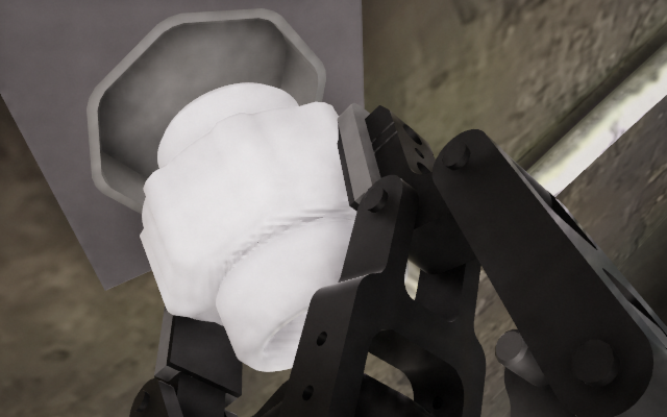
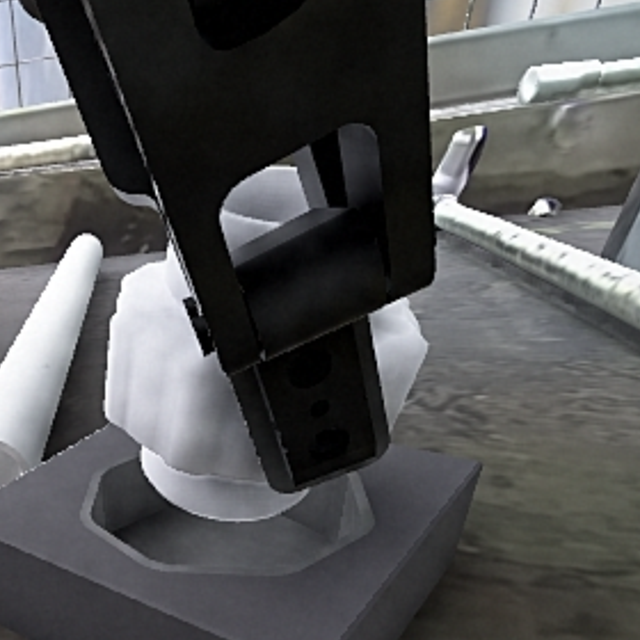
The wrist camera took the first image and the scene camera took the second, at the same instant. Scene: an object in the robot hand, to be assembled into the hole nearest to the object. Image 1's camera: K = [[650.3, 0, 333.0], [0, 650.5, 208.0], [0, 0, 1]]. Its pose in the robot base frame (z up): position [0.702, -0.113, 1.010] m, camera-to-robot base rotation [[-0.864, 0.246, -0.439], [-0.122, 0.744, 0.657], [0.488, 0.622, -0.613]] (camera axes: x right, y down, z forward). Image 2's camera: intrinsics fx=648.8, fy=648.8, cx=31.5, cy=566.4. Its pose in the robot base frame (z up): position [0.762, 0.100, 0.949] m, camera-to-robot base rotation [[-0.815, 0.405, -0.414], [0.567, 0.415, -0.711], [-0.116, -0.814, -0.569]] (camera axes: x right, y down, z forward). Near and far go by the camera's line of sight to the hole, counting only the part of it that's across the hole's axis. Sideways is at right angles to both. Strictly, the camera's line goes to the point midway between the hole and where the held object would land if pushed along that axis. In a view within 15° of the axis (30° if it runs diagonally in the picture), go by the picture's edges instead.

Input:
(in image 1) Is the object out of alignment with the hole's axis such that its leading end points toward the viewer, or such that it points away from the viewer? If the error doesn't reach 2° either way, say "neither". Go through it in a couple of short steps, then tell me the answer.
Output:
If it were straight, the object would be seen about 42° from end-on
It's seen about 52° from end-on
Its tail end leans 52 - 42 = 10° away from the viewer, so its leading end points toward the viewer
So: toward
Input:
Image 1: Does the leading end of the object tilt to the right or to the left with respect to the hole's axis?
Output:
right
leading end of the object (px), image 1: x=228, y=134
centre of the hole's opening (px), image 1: x=215, y=126
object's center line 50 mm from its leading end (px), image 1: x=299, y=277
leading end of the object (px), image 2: x=222, y=471
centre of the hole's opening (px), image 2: x=219, y=494
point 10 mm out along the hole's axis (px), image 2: x=221, y=460
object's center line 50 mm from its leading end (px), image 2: x=270, y=276
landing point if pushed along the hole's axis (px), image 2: x=221, y=491
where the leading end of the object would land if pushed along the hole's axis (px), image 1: x=220, y=123
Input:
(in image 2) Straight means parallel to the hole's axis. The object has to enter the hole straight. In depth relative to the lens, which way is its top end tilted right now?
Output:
Toward the lens
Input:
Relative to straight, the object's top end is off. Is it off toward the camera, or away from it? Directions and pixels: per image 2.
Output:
toward
